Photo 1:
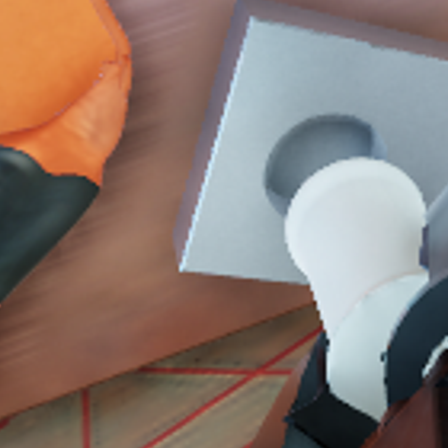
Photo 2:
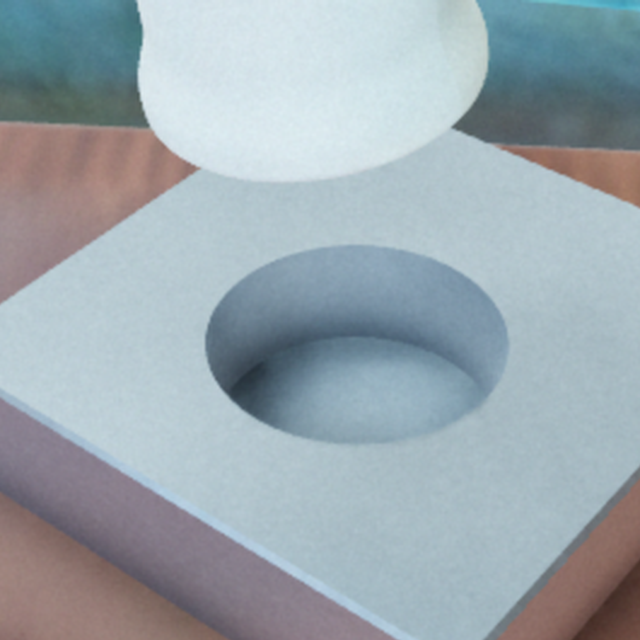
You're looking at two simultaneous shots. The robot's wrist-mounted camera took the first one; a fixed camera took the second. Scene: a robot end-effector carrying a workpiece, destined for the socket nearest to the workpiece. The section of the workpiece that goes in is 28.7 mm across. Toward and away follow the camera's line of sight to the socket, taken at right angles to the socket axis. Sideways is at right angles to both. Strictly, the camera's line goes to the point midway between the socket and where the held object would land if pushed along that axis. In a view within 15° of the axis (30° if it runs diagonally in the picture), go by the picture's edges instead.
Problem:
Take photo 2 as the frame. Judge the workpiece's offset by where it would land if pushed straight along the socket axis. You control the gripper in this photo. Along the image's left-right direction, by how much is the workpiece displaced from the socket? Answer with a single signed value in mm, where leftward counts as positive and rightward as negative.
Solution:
+3.6 mm
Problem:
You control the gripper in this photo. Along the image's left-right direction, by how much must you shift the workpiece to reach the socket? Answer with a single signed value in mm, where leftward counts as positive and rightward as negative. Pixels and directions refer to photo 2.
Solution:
-3.6 mm
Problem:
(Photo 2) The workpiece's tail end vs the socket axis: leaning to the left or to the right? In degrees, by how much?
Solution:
Left, 7 deg
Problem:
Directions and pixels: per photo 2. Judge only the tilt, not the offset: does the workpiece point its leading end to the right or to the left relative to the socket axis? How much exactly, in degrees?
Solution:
Right, 7 deg
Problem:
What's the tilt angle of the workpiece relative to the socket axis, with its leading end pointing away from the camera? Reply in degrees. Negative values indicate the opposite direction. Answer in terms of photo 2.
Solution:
2
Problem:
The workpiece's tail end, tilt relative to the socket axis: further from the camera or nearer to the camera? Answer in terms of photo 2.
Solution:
Nearer
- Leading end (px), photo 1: (354, 222)
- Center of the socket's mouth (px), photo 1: (327, 172)
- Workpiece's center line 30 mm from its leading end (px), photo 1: (391, 296)
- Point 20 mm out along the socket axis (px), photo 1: (351, 217)
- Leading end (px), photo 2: (315, 81)
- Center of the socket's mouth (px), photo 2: (357, 337)
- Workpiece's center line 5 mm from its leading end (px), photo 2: (307, 25)
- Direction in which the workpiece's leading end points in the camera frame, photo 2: [0.12, 0.62, 0.78]
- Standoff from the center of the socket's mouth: 27.3 mm
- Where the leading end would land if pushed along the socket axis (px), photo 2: (320, 338)
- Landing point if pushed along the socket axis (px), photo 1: (321, 160)
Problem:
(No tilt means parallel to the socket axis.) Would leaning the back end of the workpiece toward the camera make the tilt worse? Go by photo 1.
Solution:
Yes
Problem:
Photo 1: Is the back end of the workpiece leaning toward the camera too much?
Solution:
Yes
